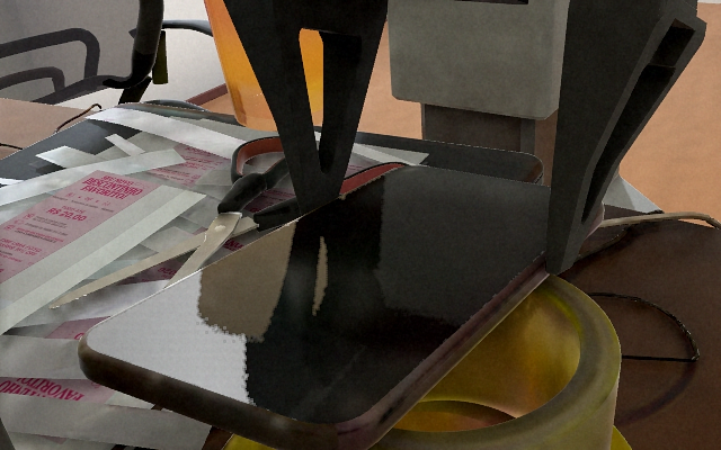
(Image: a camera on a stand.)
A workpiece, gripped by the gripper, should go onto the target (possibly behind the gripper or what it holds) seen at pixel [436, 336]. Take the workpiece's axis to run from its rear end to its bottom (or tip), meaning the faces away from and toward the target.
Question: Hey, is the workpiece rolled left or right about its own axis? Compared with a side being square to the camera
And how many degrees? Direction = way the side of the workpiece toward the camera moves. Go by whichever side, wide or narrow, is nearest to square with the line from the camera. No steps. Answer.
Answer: left, 30 degrees

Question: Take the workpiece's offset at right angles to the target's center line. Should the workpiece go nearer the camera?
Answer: Yes

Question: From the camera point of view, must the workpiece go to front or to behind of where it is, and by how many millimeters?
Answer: To front, 13.5 mm

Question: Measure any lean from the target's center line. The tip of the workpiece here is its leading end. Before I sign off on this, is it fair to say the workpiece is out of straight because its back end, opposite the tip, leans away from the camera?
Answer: Yes

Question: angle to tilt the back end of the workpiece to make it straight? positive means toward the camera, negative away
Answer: +6°

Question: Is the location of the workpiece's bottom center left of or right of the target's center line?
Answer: left

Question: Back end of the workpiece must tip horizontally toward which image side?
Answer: Left
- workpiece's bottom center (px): (388, 280)
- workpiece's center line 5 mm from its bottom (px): (388, 264)
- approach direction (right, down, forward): [0.07, 0.88, 0.47]
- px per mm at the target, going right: 3.7
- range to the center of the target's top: 22.4 cm
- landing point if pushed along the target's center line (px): (390, 310)
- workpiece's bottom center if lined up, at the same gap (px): (435, 305)
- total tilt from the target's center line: 7 degrees
